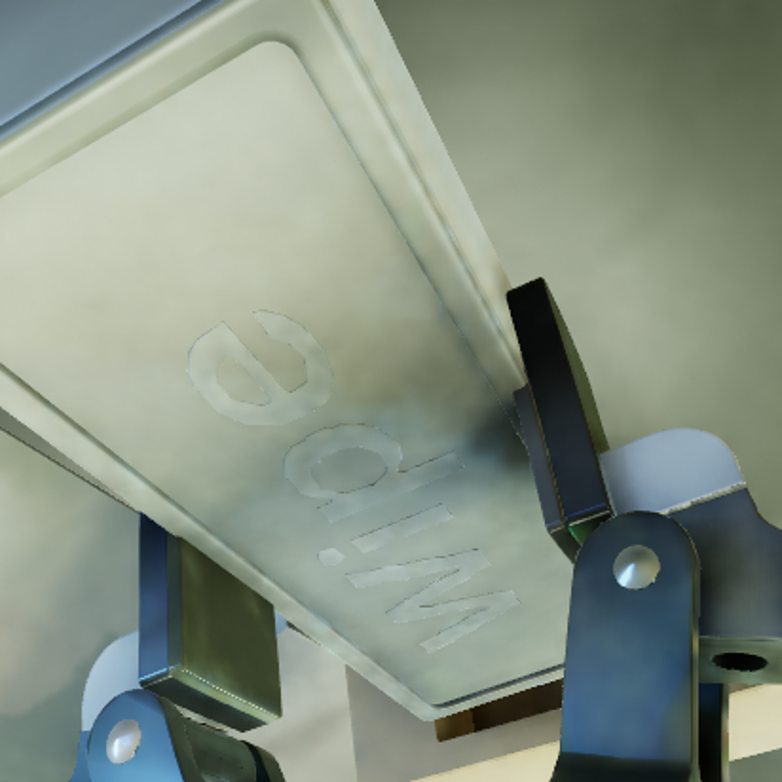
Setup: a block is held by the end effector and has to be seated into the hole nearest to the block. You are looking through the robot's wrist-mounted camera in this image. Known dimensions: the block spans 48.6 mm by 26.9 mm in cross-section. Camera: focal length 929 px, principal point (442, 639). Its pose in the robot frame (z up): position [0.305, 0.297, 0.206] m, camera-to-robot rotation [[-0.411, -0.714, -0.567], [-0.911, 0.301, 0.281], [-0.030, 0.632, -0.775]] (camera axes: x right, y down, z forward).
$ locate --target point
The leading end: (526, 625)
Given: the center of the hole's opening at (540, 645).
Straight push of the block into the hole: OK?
Yes. It's lined up and straight, so slide it straight in.

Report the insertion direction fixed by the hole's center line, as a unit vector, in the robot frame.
[-0.90, 0.00, -0.44]

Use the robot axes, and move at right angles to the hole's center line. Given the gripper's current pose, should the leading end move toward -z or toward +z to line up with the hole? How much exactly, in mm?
0 mm
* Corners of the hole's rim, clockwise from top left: (419, 620), (644, 546), (680, 673), (437, 743)
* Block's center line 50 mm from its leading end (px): (418, 493)
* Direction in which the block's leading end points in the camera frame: [0.40, 0.38, 0.83]

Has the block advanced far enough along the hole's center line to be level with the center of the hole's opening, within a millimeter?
No
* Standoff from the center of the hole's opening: 9 mm
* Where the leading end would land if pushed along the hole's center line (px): (540, 642)
